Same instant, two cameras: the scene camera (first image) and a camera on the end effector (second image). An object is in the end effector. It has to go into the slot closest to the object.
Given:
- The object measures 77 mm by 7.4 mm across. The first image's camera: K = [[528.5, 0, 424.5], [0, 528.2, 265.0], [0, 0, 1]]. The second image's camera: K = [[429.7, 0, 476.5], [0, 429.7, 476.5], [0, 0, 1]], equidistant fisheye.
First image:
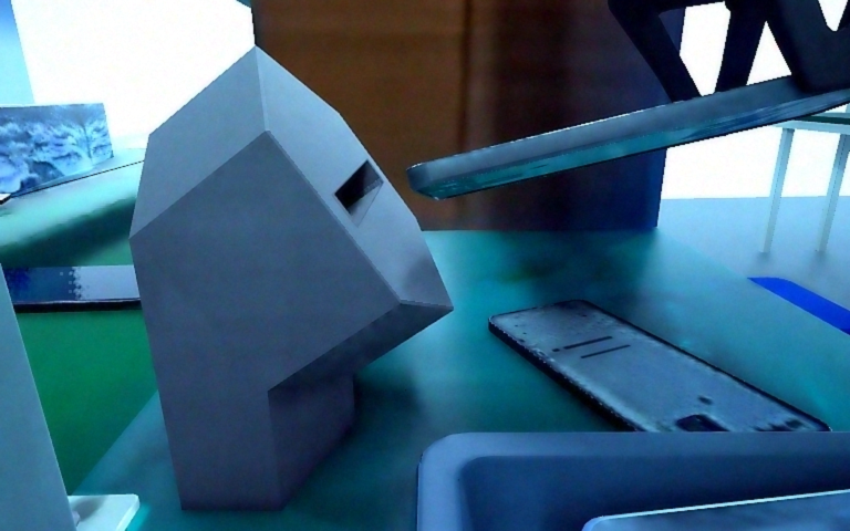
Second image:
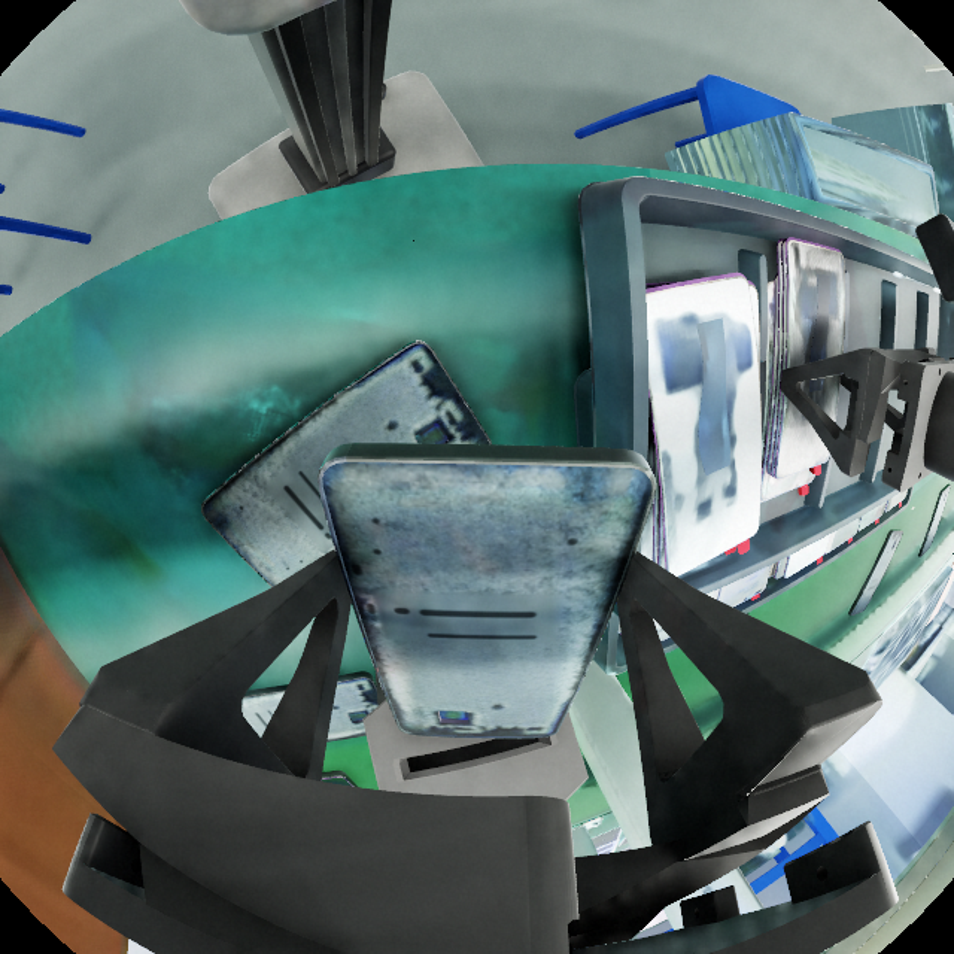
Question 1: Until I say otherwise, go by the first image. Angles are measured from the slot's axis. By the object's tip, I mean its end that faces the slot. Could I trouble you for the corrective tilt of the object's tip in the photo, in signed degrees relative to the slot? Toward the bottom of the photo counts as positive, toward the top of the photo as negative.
+22°
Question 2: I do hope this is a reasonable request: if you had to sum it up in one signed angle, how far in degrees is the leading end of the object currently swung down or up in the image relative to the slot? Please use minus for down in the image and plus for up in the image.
+22°
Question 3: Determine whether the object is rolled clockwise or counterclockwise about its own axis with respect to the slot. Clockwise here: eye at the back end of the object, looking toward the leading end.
Clockwise
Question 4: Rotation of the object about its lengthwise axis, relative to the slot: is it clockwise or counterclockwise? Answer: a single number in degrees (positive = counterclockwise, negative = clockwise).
-16
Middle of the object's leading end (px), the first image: (421, 187)
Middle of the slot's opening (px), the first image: (363, 186)
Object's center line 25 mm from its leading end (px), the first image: (485, 173)
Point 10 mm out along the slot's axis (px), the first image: (383, 172)
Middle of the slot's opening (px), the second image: (476, 754)
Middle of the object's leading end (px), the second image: (478, 731)
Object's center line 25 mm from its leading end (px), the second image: (479, 713)
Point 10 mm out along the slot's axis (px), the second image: (476, 756)
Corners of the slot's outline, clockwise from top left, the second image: (398, 759), (546, 724), (552, 744), (403, 780)
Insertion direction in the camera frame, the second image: [-0.05, 0.53, 0.85]
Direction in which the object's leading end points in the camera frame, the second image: [-0.01, 0.81, 0.59]
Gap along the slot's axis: 18.9 mm
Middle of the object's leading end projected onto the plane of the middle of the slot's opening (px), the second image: (476, 730)
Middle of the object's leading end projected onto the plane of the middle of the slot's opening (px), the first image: (382, 215)
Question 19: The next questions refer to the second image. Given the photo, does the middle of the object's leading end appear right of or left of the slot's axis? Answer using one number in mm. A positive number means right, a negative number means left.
0.2
